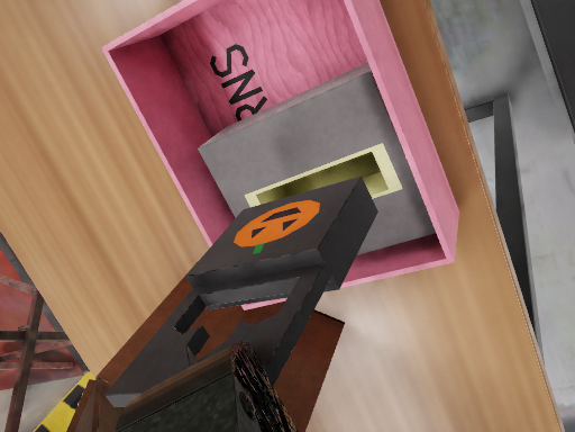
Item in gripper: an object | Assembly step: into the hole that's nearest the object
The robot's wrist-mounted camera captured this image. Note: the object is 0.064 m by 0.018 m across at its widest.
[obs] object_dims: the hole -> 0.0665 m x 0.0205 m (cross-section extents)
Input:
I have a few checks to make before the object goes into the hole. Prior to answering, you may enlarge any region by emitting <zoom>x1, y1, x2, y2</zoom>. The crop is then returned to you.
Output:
<zoom>150, 50, 480, 380</zoom>
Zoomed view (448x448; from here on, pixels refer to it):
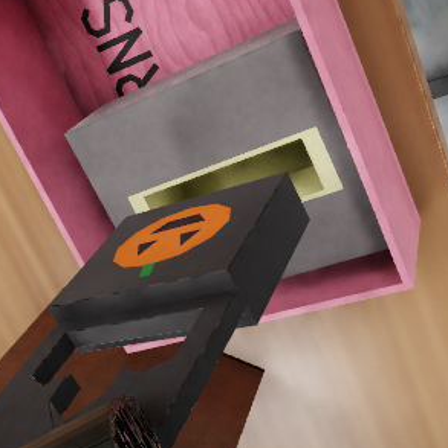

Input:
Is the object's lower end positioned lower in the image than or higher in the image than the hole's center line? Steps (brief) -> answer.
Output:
Leading end at (212, 218), hole at (229, 193)
Gap along the axis ≈ 30.4 mm
Pushed straight in, it lands at (236, 182)
Its miss has a component of 11.4 px toward the top of the picture
Scale that way ≈ 2.49 px/mm
Offset = 11.4 / 2.49 = 4.6 mm
So: Higher

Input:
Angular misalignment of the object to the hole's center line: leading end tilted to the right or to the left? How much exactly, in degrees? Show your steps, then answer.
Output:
Leading end at (212, 218)
50 mm back along its center line: (147, 311)
If it were straight, that would be at (161, 296)
The difference has a component of 15.3 px to the left
At about 3.48 px/mm, that's 15.3 / 3.48 = 4.4 mm
Its rear end leans asin(4.4 / 50) = 5° that way, so its leading end points to the right
So: 5 degrees right

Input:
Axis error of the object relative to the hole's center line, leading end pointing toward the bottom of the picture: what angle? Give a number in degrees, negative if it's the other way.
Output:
-7

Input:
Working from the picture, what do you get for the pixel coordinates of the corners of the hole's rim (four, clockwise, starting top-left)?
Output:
(143, 196), (301, 137), (324, 189), (166, 241)

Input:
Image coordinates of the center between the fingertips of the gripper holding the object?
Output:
(122, 431)

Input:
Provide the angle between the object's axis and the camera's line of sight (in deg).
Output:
39

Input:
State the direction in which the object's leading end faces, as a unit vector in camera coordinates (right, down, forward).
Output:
[0.39, -0.53, 0.76]

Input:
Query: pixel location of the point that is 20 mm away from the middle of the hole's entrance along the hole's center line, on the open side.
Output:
(214, 216)

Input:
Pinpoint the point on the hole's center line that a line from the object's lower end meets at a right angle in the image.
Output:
(206, 229)

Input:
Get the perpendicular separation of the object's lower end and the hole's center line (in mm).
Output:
5.1
